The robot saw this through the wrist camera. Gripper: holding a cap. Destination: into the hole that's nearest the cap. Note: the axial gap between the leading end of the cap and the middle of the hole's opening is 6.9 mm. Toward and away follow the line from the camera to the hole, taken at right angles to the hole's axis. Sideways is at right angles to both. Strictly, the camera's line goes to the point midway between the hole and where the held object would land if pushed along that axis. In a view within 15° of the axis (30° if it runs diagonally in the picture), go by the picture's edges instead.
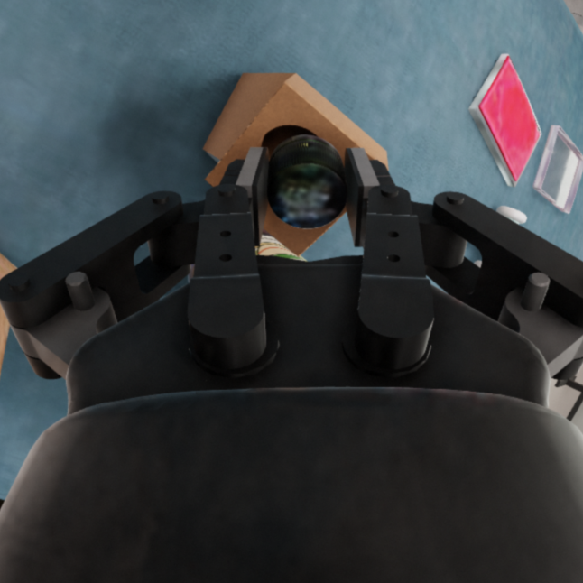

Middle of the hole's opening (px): (291, 165)
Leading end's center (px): (305, 167)
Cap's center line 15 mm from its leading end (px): (307, 189)
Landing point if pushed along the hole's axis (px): (308, 161)
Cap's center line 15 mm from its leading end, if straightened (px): (299, 181)
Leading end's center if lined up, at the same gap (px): (288, 171)
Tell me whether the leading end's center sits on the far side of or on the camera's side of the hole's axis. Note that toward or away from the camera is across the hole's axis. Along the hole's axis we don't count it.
Camera's side
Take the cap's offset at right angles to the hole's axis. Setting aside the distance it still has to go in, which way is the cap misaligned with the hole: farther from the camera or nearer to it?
Nearer
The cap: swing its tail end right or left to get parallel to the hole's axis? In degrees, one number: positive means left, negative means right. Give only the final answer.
+14
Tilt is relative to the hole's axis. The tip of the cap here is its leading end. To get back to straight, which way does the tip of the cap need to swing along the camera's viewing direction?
Away from the camera
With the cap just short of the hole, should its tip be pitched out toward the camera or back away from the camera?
Back away from the camera
